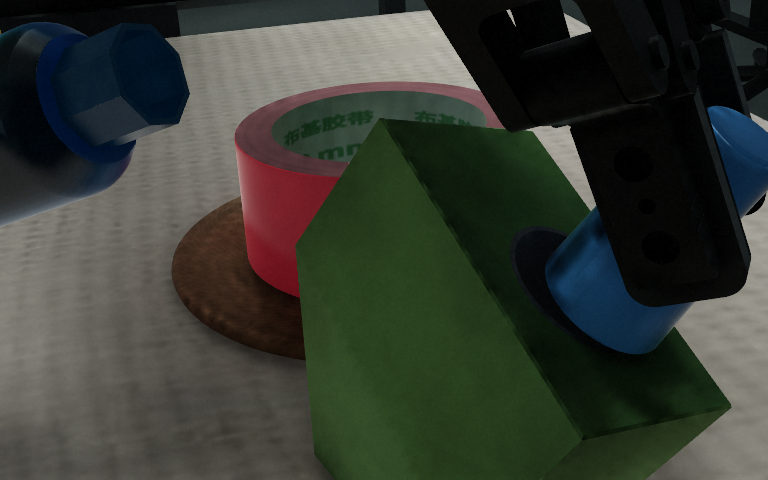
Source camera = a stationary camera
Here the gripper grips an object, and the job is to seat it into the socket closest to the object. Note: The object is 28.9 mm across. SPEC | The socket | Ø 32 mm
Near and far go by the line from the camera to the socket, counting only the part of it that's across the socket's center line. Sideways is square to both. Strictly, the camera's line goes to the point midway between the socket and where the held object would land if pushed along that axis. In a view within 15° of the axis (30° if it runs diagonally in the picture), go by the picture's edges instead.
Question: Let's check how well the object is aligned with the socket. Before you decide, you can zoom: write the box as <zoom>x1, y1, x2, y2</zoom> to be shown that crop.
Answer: <zoom>368, 30, 768, 430</zoom>
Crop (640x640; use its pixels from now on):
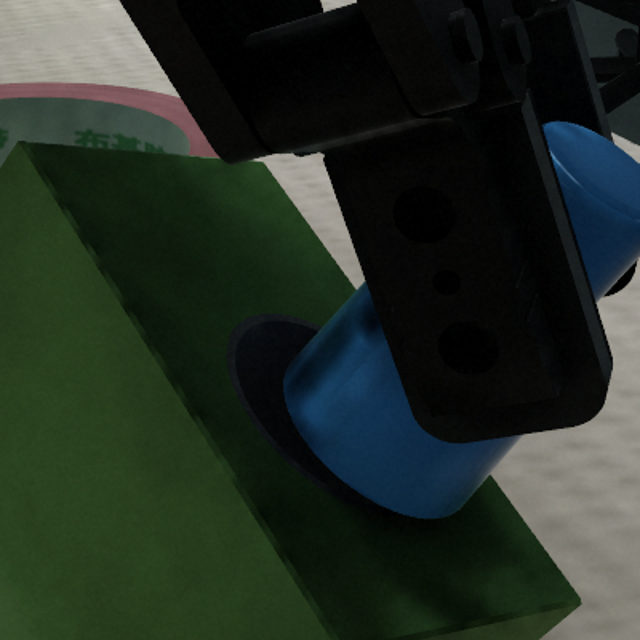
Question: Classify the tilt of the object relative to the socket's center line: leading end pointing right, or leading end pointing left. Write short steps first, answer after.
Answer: Leading end at x=375, y=433
30 mm back along its center line: x=516, y=273
If it were straight, that would be at x=525, y=278
The difference has a component of 9.9 px left
At about 8.38 px/mm, that's 9.9 / 8.38 = 1.2 mm
Its rear end leans asin(1.2 / 30) = 2° that way, so its leading end points right
So: Right
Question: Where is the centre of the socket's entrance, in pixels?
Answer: x=336, y=411
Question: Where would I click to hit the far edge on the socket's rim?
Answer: x=377, y=369
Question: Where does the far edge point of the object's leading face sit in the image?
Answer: x=412, y=393
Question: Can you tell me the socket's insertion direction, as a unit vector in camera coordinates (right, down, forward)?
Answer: [-0.48, 0.66, 0.58]
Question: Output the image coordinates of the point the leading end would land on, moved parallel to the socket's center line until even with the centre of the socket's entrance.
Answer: x=370, y=438
